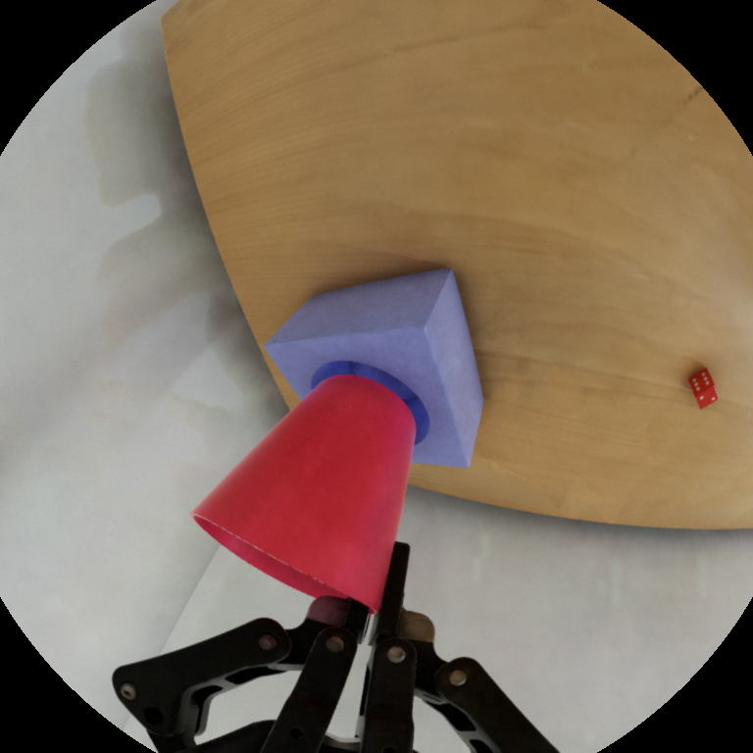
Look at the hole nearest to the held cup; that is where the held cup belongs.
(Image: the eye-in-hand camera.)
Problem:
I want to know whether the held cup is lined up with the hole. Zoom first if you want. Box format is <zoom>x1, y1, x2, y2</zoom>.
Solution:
<zoom>180, 320, 540, 680</zoom>
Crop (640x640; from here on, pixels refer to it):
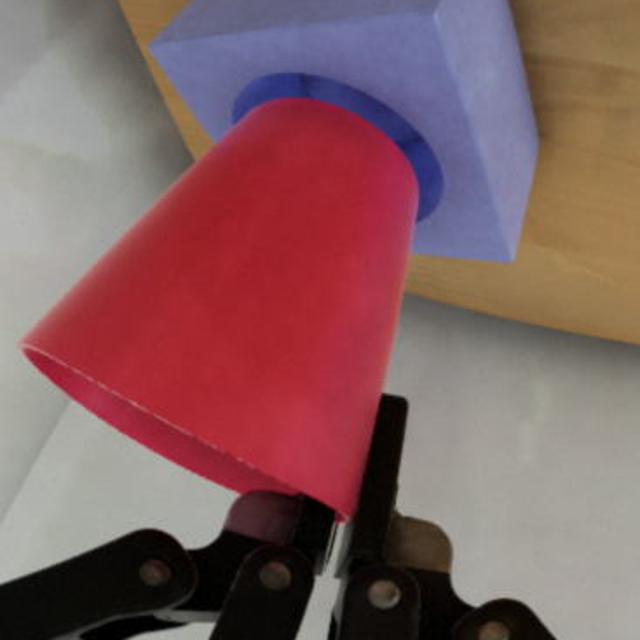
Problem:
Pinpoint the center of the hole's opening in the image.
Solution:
[332, 160]
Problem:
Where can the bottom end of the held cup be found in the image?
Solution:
[323, 175]
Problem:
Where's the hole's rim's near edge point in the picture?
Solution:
[367, 94]
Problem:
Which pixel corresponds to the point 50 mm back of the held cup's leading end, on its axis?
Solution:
[245, 321]
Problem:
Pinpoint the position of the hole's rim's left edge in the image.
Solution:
[232, 107]
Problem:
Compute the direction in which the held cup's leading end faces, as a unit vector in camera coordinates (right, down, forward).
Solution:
[0.33, -0.60, 0.73]
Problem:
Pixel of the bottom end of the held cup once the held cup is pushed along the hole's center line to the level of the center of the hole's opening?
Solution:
[332, 159]
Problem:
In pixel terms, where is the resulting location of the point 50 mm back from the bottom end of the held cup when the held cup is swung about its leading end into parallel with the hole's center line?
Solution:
[241, 328]
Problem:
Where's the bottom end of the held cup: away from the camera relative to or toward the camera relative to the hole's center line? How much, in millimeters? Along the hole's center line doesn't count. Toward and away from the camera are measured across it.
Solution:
toward, 0.4 mm
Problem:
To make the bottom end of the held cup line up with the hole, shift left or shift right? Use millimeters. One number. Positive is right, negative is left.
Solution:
+0.2
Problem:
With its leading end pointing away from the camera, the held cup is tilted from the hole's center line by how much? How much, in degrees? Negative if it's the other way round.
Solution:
+7
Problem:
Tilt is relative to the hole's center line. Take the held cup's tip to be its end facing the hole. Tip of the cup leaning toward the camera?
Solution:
No
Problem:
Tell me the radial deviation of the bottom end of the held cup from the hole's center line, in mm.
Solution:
0.5 mm
